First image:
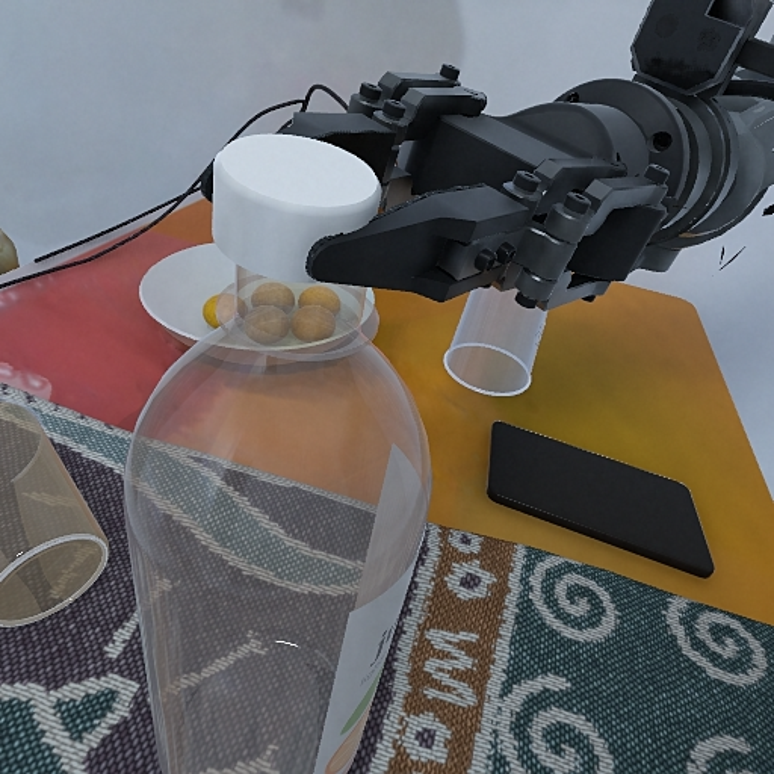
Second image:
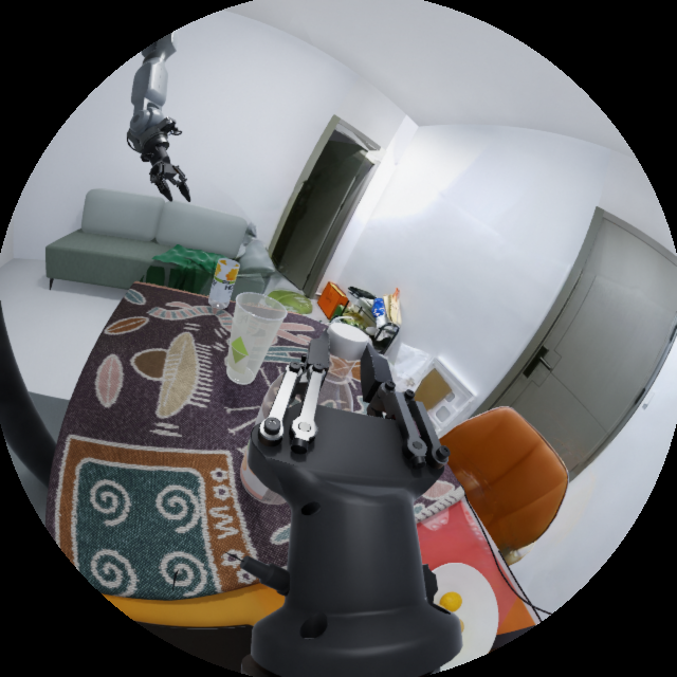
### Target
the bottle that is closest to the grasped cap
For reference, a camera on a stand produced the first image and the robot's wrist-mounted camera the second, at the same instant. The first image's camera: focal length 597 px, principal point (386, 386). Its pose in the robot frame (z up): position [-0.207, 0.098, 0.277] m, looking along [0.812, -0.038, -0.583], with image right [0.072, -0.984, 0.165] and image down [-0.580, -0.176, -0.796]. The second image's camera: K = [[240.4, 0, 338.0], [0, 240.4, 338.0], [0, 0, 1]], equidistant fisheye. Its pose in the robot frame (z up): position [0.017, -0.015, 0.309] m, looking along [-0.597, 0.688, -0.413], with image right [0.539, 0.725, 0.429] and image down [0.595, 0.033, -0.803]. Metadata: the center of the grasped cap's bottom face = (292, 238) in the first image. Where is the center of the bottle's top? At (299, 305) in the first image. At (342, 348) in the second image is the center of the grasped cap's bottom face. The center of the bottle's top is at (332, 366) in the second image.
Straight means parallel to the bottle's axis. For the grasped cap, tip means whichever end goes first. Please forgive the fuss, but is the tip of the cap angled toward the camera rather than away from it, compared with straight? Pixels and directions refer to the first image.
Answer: No
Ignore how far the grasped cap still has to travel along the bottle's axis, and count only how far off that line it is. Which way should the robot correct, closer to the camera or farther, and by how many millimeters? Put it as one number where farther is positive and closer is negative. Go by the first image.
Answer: +1.5 mm
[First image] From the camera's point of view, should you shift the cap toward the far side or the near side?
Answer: The far side
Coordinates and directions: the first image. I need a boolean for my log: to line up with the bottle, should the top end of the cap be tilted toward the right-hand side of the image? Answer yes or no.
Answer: no
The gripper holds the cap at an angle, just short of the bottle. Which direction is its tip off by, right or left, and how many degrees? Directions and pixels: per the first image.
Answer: Left, 2 degrees
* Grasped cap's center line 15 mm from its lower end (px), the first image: (300, 169)
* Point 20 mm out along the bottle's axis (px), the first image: (307, 221)
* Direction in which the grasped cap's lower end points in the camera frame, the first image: [-0.21, 0.71, 0.67]
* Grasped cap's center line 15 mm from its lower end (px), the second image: (349, 332)
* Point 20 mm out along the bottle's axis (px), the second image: (343, 346)
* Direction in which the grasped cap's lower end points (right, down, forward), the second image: [-0.32, 0.86, 0.38]
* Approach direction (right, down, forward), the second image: [-0.43, 0.80, 0.41]
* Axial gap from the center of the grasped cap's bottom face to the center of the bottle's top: 16.5 mm
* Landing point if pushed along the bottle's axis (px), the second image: (333, 364)
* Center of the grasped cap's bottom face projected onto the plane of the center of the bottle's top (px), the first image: (287, 307)
